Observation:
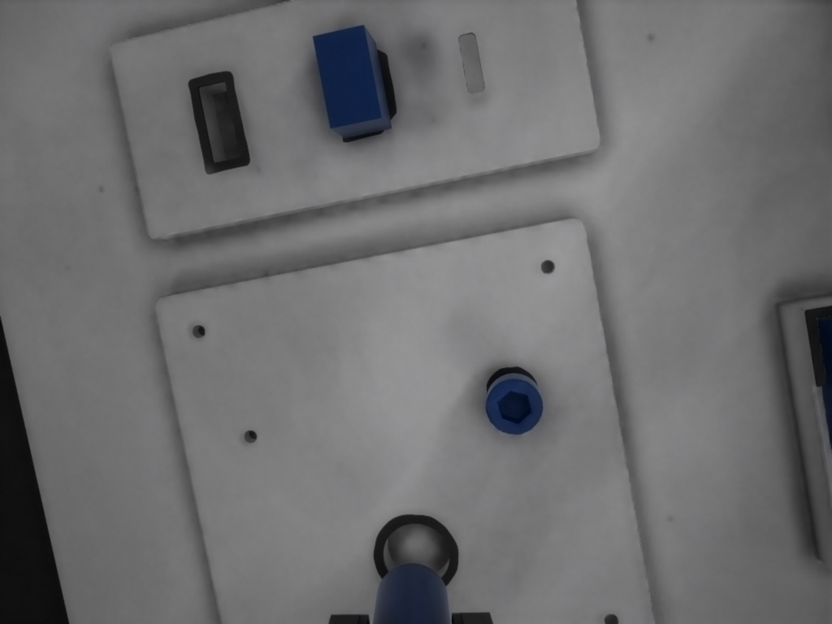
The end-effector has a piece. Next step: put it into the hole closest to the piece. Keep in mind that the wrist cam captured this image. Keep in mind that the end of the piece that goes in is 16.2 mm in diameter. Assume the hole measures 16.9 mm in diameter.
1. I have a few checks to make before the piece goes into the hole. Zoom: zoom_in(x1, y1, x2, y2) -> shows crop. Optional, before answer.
zoom_in(340, 454, 510, 624)
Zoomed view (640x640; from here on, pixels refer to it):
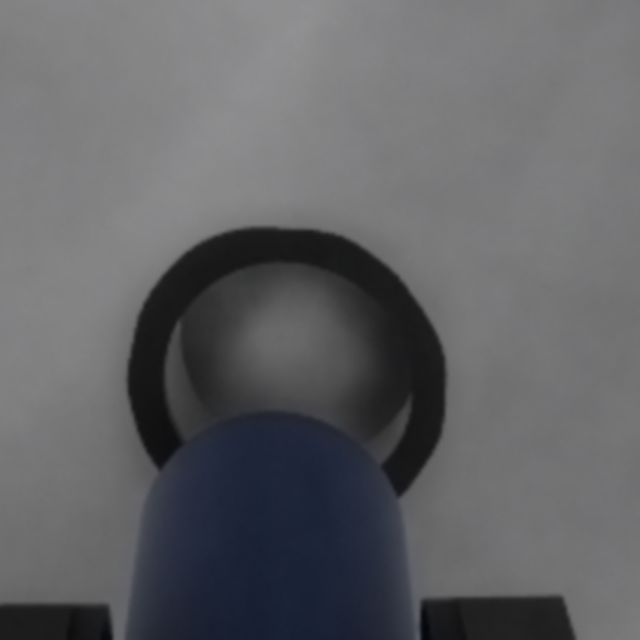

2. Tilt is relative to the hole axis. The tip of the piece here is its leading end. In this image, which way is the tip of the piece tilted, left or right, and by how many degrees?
Left, 5 degrees

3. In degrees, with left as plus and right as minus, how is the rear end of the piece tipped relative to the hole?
-5°

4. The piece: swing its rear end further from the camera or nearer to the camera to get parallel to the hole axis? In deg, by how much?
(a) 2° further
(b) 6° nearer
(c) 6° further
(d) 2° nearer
c

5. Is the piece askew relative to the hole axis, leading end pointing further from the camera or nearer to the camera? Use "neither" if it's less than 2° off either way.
Further

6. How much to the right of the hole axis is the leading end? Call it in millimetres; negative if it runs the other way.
+2

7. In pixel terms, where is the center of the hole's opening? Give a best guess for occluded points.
(287, 384)

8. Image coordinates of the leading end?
(271, 543)

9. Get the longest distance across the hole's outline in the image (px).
252

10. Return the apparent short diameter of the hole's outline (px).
240

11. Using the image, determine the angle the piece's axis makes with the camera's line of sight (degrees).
19

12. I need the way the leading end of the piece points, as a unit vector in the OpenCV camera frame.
[0.00, 0.00, 1.00]

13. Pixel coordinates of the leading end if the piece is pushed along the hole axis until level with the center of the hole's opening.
(314, 386)
